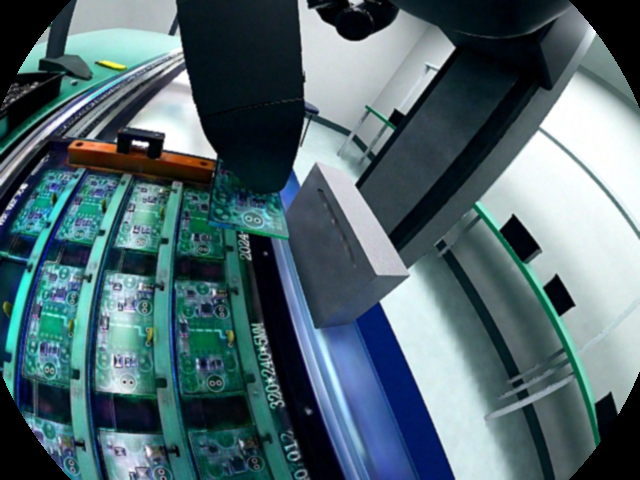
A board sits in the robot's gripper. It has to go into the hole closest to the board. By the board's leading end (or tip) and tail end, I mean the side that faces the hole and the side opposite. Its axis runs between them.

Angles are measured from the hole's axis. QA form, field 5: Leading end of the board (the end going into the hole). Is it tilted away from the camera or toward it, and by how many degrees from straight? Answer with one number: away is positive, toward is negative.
-3°

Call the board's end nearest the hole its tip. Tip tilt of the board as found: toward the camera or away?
As found, the tip is tilted 3° toward the camera.

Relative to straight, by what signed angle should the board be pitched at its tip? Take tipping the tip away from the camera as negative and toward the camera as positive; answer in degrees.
-3°

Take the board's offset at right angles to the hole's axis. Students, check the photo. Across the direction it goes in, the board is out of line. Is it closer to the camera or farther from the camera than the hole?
Closer

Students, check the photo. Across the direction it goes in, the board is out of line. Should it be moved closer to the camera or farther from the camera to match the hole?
Farther

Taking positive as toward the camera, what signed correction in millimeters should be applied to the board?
-9 mm

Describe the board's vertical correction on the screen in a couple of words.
Move it down

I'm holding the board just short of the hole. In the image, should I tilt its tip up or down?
Up
